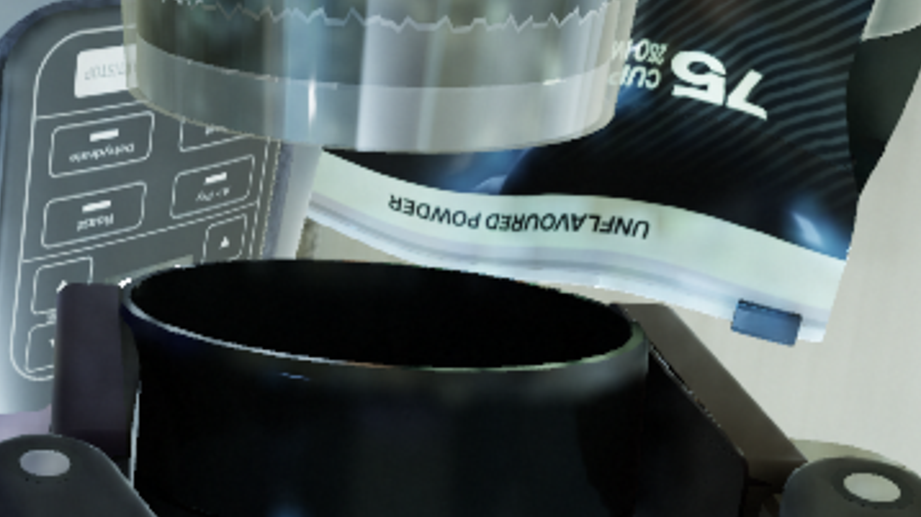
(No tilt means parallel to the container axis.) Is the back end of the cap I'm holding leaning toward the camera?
Yes.
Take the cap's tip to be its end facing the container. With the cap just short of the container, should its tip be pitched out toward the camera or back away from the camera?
Out toward the camera
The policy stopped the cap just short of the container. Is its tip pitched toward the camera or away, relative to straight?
Its tip is pitched away from the camera.
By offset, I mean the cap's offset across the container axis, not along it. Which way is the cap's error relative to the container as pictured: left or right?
Right
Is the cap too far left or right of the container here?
right
